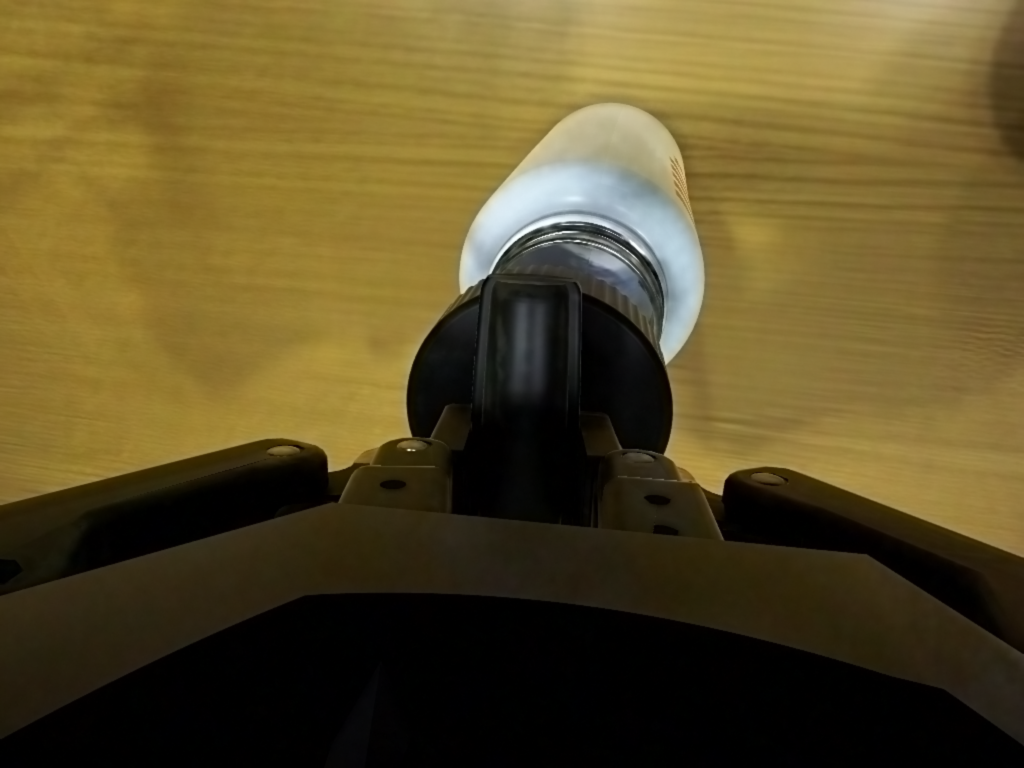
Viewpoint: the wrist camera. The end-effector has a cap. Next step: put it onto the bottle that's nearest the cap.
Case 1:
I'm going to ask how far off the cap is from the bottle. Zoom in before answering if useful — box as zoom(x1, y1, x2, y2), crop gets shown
zoom(310, 160, 780, 630)
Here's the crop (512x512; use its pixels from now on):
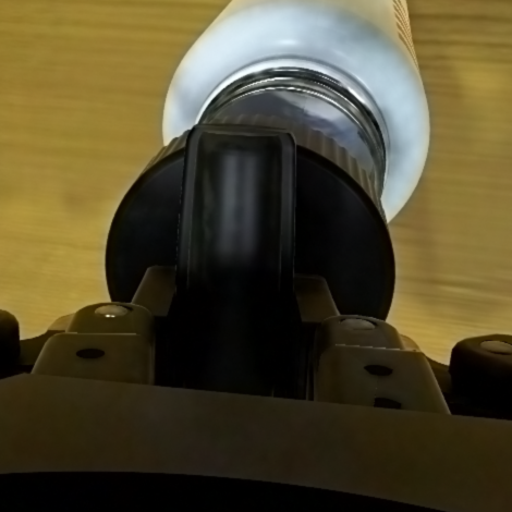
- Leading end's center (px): (254, 242)
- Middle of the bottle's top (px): (281, 181)
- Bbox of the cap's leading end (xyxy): [126, 113, 386, 355]
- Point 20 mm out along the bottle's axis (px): (273, 208)
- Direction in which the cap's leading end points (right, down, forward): [0.11, -0.38, 0.92]
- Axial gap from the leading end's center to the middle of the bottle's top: 36 mm
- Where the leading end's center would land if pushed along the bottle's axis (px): (270, 188)
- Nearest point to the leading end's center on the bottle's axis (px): (266, 234)

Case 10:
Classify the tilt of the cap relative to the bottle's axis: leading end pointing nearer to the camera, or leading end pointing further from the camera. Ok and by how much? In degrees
Further, 5°

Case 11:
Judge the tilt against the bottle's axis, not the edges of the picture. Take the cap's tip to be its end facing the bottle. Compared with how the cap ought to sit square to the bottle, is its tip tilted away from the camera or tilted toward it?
Away from the camera

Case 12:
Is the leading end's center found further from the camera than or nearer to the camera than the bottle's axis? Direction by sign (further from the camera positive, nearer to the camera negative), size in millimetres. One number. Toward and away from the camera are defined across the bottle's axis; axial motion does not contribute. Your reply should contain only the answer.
3

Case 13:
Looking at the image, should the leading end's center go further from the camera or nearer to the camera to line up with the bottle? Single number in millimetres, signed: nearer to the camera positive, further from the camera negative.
3

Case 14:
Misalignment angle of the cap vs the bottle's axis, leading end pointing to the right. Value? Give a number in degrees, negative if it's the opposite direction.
-2

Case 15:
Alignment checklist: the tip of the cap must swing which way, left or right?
right
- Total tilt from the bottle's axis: 6°
